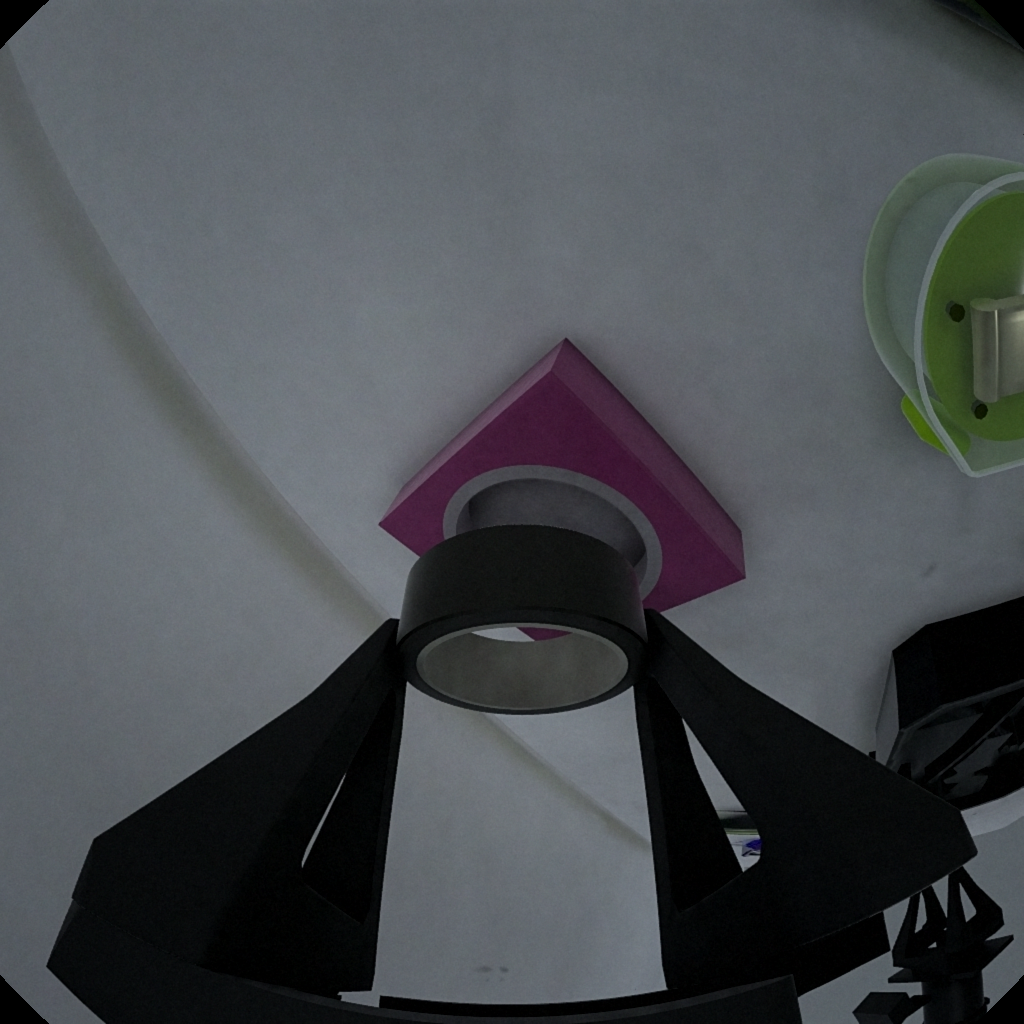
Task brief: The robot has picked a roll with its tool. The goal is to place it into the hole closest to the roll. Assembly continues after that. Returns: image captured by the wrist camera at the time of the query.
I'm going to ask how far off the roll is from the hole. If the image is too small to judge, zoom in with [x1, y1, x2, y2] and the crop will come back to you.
[290, 290, 800, 800]
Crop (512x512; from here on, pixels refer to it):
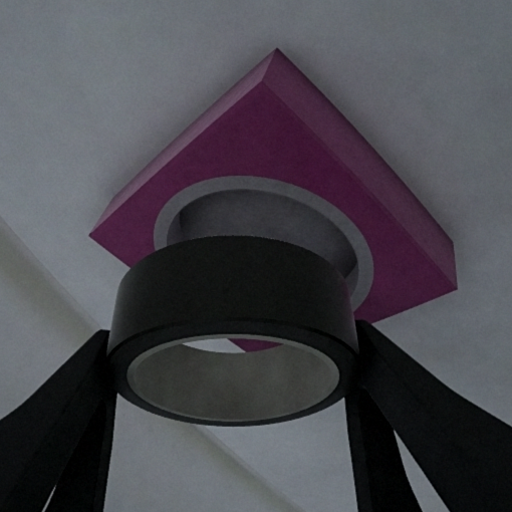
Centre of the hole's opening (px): (259, 266)
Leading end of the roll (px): (233, 311)
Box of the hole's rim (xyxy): [166, 189, 358, 324]
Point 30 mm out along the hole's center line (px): (232, 360)
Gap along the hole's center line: 24.6 mm
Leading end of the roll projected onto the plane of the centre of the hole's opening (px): (257, 234)
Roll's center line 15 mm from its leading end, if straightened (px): (214, 369)
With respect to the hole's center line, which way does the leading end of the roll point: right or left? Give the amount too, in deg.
Left, 14.5°
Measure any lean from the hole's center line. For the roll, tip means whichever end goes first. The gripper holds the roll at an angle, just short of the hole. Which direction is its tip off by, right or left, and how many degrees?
Left, 14.5 degrees
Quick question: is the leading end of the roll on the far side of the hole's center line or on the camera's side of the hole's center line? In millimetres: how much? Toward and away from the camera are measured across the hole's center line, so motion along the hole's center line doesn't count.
Camera's side, 11.9 mm
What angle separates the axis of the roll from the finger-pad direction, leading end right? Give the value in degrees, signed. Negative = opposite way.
0.7
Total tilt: 14.6°
